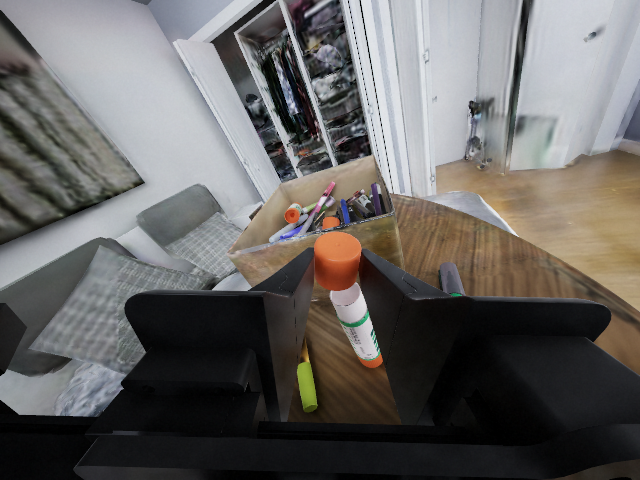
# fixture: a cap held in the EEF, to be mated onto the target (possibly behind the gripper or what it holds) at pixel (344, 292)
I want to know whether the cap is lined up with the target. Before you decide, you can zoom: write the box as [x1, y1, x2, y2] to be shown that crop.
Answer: [290, 230, 430, 370]
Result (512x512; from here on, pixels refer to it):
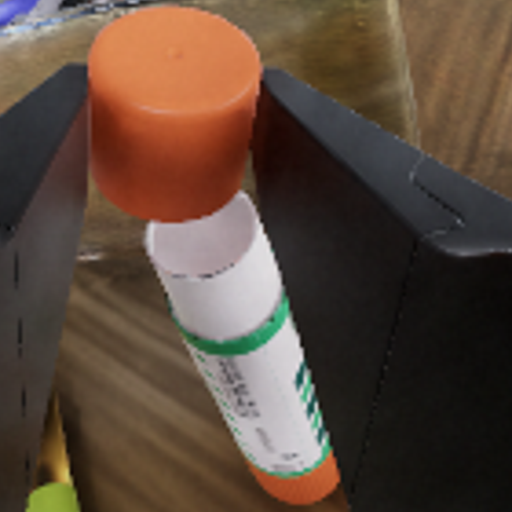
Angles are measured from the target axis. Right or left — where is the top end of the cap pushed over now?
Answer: It is pushed over to the right.
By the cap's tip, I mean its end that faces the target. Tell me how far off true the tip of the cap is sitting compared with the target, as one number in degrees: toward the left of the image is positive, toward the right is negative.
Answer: 19°
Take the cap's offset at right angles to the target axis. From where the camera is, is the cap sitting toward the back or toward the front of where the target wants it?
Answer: front
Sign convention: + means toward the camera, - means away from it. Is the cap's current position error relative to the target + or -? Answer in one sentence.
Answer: The error is +.
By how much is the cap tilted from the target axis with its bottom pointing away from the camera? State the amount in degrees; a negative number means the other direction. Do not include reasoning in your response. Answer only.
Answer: 8
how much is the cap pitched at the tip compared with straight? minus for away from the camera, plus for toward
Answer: -8°
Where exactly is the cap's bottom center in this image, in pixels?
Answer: (166, 160)
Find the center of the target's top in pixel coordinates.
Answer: (200, 228)
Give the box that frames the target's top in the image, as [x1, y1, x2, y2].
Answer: [144, 182, 258, 279]
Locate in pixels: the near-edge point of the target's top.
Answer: (220, 274)
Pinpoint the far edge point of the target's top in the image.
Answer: (182, 188)
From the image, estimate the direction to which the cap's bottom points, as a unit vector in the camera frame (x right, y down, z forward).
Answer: [0.00, 0.79, 0.62]
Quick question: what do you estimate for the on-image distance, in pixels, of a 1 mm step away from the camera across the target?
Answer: 4.1
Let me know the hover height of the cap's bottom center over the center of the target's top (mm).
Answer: 26.7 mm
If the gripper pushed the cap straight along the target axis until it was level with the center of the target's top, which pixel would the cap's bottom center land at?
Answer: (208, 256)
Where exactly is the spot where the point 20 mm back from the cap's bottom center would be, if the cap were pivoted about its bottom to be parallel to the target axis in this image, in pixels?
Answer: (127, 71)
